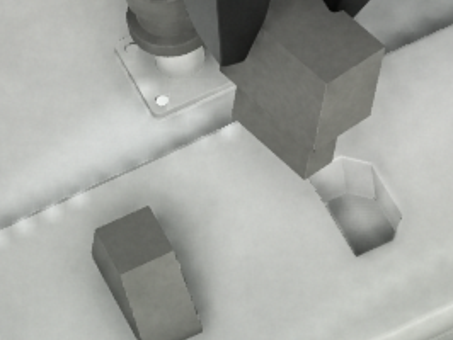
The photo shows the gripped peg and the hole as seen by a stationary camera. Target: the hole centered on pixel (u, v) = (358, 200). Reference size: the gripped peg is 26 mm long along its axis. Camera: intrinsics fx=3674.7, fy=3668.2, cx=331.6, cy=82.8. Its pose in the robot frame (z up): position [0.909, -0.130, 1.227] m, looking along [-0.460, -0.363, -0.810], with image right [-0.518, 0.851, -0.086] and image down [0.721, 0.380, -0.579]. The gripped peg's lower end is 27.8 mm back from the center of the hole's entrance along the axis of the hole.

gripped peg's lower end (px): (286, 135)
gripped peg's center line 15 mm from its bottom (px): (298, 71)
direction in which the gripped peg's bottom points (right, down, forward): [-0.13, 0.66, 0.74]
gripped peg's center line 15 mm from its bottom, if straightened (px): (276, 79)
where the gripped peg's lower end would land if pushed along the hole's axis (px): (303, 233)
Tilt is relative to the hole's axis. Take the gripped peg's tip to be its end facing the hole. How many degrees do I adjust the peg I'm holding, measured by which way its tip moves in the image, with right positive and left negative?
13°
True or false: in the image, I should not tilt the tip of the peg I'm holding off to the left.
True
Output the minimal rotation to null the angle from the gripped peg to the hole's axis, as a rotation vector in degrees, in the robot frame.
[8, 12, 0]
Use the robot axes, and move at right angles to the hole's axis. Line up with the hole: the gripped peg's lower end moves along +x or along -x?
-x
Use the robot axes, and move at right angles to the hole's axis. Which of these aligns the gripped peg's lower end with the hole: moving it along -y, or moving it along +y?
+y
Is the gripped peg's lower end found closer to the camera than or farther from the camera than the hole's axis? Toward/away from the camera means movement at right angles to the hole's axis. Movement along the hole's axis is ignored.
closer
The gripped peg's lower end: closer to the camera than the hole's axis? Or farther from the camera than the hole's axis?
closer
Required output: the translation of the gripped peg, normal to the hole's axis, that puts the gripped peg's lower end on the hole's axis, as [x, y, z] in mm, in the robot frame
[-9.7, 4.6, 0.0]
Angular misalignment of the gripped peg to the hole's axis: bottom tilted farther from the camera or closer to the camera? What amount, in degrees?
4° closer
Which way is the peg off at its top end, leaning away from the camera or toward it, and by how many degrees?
Away from the camera, 4°
